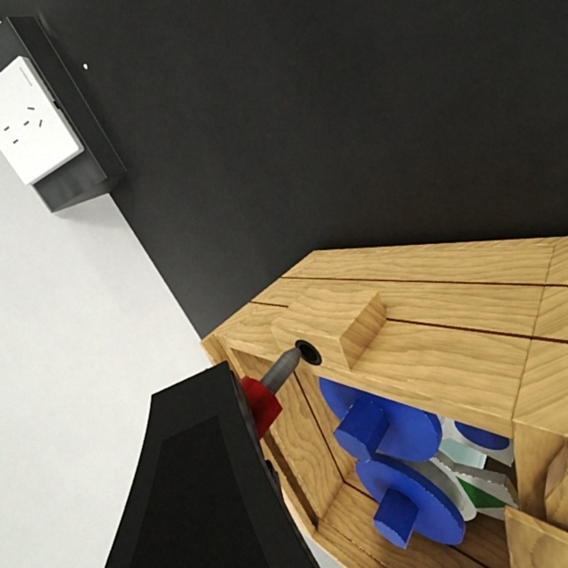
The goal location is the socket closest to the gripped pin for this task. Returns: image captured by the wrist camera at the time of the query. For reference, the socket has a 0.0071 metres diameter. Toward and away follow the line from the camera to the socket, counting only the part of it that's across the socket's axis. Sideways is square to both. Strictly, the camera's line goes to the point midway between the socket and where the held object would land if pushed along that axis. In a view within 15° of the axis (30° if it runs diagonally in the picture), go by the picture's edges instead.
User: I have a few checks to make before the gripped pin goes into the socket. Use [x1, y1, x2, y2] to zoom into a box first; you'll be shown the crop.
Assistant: [220, 300, 360, 440]
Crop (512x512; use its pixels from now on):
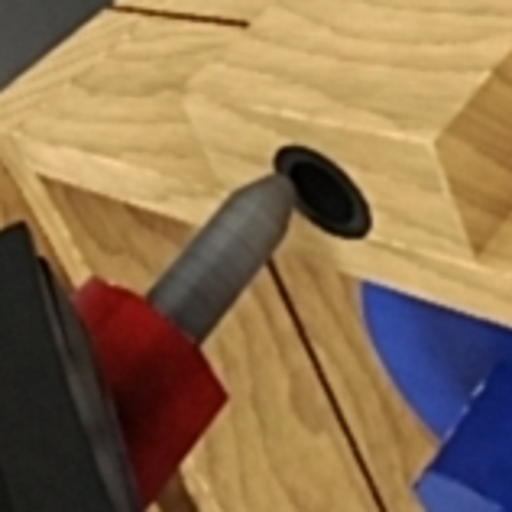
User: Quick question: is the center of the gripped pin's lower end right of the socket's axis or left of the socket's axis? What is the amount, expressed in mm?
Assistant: 3.0 mm left
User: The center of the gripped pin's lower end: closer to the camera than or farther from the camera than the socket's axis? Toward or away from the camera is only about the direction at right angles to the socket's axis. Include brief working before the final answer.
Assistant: Leading end at (284, 182), socket at (321, 192)
Gap along the axis ≈ 3.1 mm
Pushed straight in, it lands at (305, 160)
Its miss has a component of 12.7 px closer to the camera
Scale that way ≈ 5.64 px/mm
Offset = 12.7 / 5.64 = 2.3 mm
Answer: Closer
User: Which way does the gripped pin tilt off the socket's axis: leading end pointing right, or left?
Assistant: Left
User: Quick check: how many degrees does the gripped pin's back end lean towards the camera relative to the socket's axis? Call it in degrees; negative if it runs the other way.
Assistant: -2
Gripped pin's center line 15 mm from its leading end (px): (177, 314)
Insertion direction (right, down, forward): [0.63, -0.52, 0.58]
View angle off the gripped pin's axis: 63°
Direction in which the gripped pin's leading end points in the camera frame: [0.59, -0.58, 0.56]
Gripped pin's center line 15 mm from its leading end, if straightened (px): (171, 304)
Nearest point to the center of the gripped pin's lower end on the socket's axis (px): (300, 215)
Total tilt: 4°
